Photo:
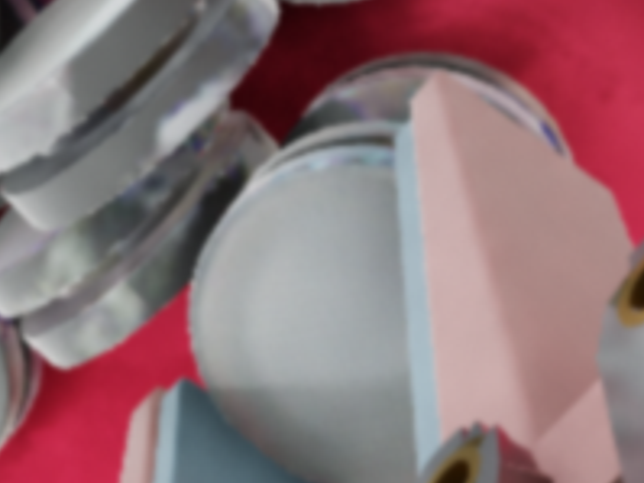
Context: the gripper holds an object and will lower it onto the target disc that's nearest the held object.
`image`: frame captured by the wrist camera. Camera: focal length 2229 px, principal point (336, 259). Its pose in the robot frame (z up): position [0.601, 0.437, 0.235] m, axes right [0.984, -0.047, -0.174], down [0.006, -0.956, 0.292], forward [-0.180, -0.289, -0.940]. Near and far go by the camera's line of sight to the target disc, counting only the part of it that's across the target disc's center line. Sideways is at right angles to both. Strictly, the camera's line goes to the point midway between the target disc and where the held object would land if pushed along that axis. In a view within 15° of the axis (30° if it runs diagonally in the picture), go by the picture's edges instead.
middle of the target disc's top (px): (412, 231)
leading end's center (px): (385, 283)
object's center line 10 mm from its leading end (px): (368, 321)
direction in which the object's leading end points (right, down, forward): [0.18, -0.35, 0.92]
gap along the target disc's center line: 18.4 mm
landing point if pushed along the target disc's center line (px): (412, 230)
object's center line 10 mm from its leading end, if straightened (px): (369, 316)
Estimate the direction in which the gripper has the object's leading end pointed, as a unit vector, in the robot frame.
[0.01, 0.06, -1.00]
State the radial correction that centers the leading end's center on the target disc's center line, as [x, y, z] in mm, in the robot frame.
[-0.1, -0.2, 0.0]
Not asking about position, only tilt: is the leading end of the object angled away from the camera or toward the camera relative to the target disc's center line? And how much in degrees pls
toward, 3 degrees
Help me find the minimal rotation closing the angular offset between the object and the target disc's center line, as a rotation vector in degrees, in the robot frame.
[-3, 1, 0]
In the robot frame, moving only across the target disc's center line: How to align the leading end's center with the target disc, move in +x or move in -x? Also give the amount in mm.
-x, 0.1 mm
